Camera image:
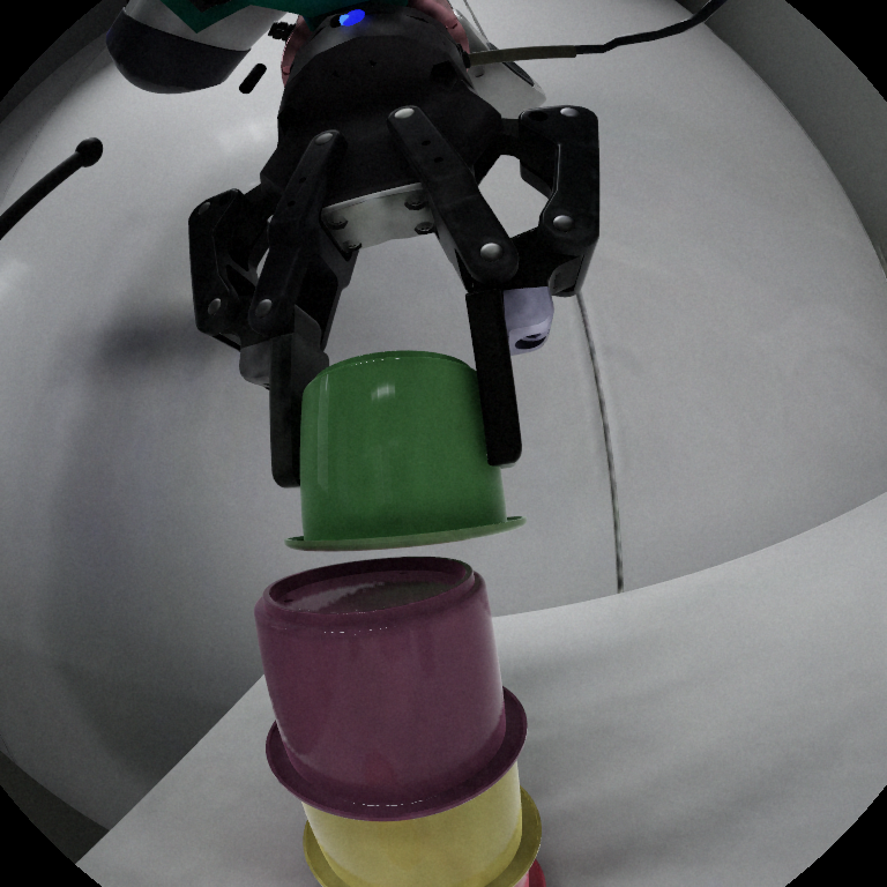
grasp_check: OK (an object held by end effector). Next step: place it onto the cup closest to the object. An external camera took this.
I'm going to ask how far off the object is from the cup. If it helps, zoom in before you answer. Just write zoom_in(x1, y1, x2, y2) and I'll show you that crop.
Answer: zoom_in(50, 170, 560, 680)
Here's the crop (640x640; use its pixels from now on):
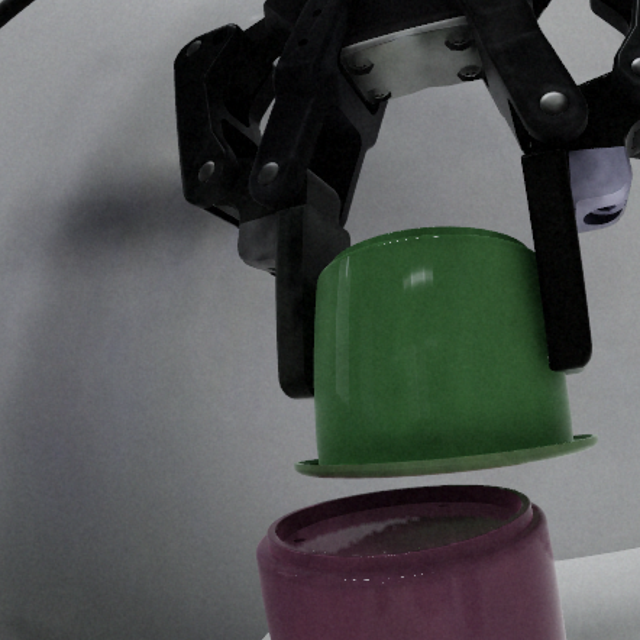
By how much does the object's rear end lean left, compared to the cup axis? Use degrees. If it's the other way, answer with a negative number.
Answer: -1.4
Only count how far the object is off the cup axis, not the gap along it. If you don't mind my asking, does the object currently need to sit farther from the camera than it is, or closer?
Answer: closer
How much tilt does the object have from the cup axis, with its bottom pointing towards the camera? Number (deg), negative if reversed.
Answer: 5.0
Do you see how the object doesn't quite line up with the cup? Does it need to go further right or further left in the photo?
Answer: It needs to go further left.
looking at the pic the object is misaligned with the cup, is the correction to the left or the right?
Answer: to the left
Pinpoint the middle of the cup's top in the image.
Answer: (397, 512)
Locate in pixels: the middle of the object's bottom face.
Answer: (447, 462)
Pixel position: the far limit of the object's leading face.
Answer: (440, 456)
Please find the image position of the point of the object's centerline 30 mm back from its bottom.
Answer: (432, 302)
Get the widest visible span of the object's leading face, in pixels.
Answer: 305 px
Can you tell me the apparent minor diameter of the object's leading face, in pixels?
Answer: 20 px
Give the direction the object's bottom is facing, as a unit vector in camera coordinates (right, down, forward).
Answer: [0.10, 0.98, -0.18]
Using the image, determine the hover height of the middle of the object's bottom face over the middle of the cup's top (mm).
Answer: 5.7 mm
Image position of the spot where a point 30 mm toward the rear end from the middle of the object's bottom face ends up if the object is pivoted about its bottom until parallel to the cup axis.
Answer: (429, 299)
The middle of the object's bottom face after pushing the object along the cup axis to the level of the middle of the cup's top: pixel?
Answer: (451, 492)
